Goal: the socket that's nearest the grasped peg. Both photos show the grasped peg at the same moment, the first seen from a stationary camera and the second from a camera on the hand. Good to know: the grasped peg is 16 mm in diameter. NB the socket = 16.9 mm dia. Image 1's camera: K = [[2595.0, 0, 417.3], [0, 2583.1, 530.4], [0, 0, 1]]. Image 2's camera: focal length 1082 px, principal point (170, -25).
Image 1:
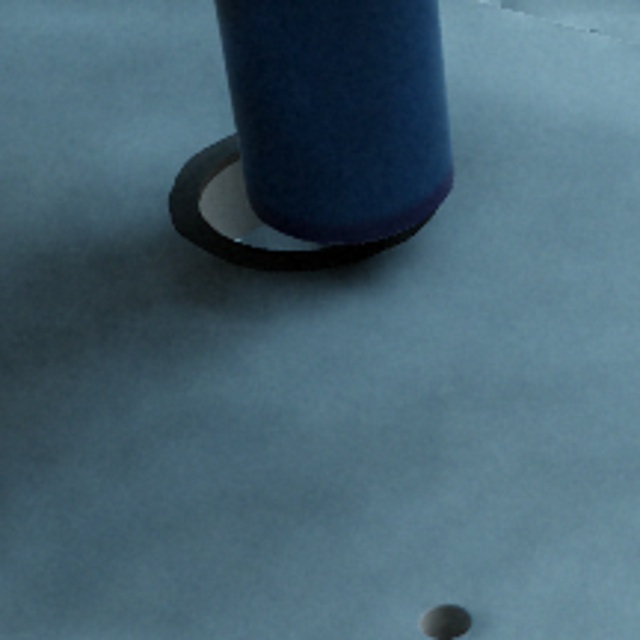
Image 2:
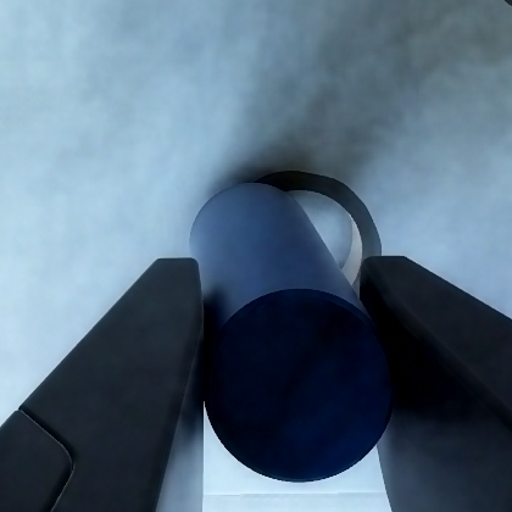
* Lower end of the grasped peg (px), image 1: (351, 184)
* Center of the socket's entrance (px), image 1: (305, 190)
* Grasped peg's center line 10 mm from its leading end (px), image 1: (336, 75)
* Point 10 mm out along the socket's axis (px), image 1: (295, 80)
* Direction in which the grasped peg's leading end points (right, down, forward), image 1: [0.09, 0.72, 0.69]
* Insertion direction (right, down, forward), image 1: [0.05, 0.76, 0.65]
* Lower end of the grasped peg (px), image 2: (251, 244)
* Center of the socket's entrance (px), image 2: (298, 254)
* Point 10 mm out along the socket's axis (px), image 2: (308, 280)
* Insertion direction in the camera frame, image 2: [-0.01, -0.06, 1.00]
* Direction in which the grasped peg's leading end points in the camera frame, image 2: [-0.01, 0.01, 1.00]
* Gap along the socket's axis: 4.0 mm
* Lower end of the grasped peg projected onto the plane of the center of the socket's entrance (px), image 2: (249, 235)
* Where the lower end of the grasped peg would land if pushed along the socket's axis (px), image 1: (354, 228)
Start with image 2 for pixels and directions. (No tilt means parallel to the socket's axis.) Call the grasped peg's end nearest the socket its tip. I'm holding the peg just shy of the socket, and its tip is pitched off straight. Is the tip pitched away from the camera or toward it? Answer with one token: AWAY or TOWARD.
AWAY
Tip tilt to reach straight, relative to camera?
4° toward the camera.
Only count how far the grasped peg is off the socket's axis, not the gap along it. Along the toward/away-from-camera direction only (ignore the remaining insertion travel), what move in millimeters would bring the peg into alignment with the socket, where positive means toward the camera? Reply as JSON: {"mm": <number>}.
{"mm": -4.5}
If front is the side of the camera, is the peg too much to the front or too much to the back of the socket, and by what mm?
Too much to the front, 4.5 mm.
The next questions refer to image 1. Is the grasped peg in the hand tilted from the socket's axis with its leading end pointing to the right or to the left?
Right
